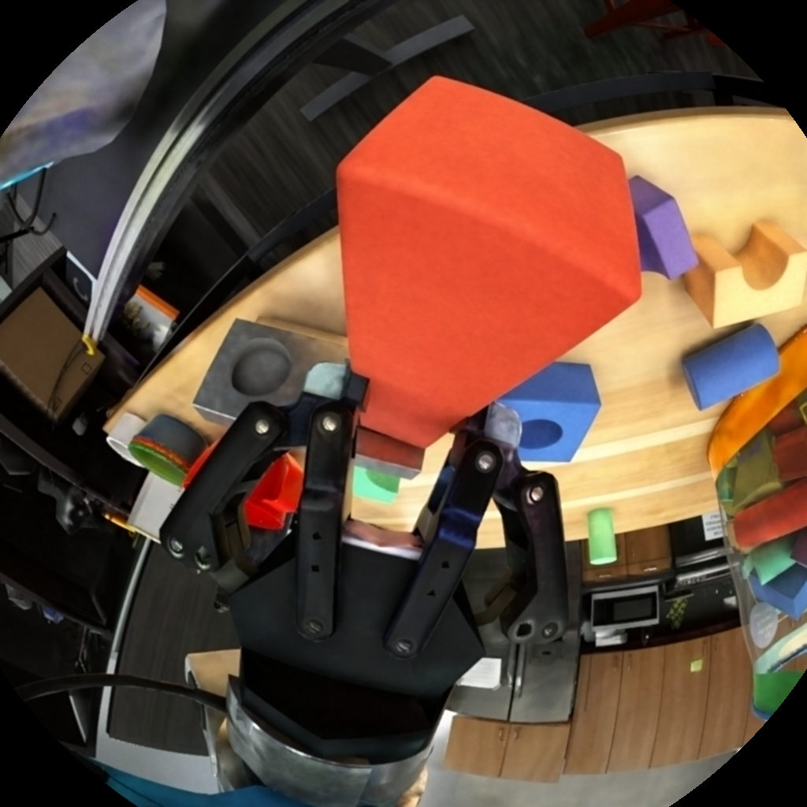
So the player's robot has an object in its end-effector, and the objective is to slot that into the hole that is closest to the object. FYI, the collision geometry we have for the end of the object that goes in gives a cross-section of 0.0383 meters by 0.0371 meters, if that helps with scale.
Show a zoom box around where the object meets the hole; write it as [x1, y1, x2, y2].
[230, 130, 600, 500]
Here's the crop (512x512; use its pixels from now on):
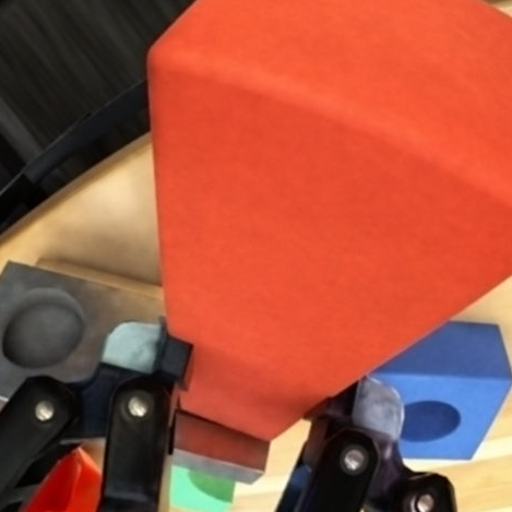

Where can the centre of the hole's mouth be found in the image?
(190, 368)

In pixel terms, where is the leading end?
(242, 380)

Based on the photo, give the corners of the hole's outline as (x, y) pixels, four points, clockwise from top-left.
(158, 314), (247, 339), (227, 426), (129, 400)

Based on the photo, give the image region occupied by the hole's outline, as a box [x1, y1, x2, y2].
[129, 314, 247, 426]

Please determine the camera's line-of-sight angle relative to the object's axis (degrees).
15°

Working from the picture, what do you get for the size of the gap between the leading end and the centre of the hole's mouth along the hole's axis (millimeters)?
5.2 mm

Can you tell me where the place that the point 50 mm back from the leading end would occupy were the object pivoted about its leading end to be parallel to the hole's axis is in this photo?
(277, 312)

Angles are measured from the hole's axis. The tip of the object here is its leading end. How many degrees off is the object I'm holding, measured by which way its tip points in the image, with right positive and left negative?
2°

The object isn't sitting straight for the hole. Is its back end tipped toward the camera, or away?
Toward

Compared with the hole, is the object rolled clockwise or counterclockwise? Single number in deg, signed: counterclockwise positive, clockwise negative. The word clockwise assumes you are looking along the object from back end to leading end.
-6

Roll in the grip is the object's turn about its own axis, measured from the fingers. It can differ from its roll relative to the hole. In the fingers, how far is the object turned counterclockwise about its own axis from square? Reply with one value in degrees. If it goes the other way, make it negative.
-6

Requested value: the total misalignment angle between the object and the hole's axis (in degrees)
12°
